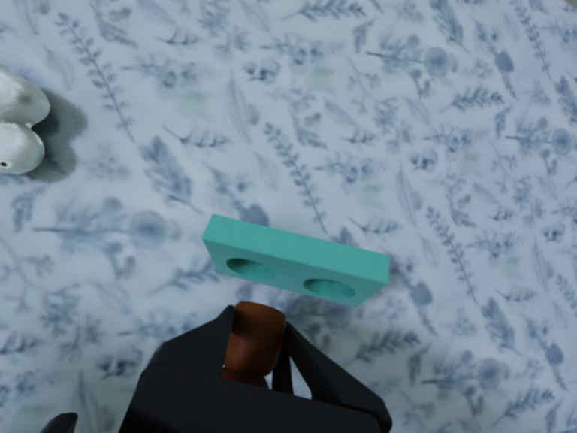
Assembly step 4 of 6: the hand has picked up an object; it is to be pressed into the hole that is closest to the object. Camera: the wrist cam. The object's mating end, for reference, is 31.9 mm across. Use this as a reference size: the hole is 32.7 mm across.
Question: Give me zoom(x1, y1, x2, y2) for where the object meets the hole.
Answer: zoom(200, 180, 410, 390)
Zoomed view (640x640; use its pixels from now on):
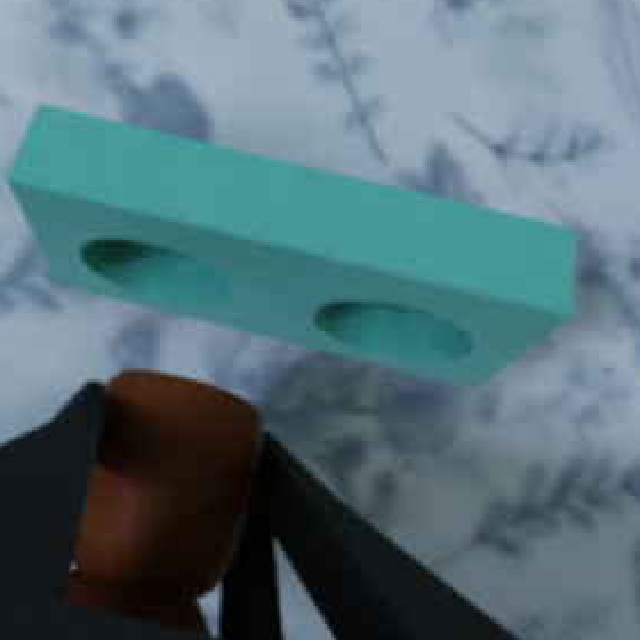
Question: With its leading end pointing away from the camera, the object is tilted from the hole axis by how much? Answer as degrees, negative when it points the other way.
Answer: 0
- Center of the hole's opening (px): (156, 274)
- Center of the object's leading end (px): (188, 394)
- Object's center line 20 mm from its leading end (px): (156, 508)
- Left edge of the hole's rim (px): (79, 252)
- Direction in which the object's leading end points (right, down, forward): [0.22, -0.82, 0.53]
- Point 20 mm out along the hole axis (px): (124, 370)
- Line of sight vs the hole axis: 72°
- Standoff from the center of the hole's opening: 21.2 mm
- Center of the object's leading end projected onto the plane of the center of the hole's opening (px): (216, 291)
